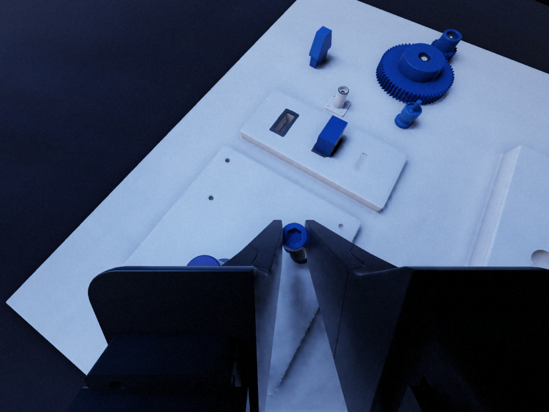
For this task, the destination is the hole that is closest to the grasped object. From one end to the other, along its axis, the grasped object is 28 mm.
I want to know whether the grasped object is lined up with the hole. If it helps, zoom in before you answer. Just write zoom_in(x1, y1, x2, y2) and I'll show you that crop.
zoom_in(260, 210, 360, 310)
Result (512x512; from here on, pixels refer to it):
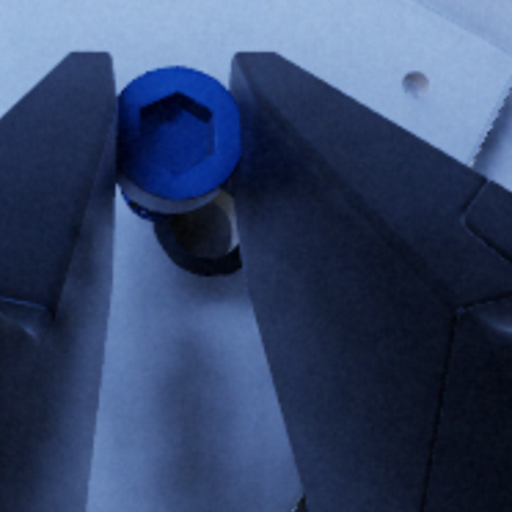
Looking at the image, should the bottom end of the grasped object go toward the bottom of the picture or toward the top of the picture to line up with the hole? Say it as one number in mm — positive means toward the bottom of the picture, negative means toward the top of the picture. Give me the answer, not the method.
2.8
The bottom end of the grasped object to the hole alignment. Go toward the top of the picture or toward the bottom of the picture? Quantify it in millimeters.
2.8 mm down
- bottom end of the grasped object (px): (154, 185)
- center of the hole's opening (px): (207, 221)
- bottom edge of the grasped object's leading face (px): (155, 221)
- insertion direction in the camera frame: [-0.01, 0.34, 0.94]
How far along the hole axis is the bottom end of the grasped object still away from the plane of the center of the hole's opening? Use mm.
Hard to tell from nearly end-on: about 3 to 19 mm. A look from the side would help.
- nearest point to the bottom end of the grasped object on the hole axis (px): (217, 210)
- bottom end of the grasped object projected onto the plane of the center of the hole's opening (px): (149, 197)
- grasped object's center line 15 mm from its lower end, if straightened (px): (166, 160)
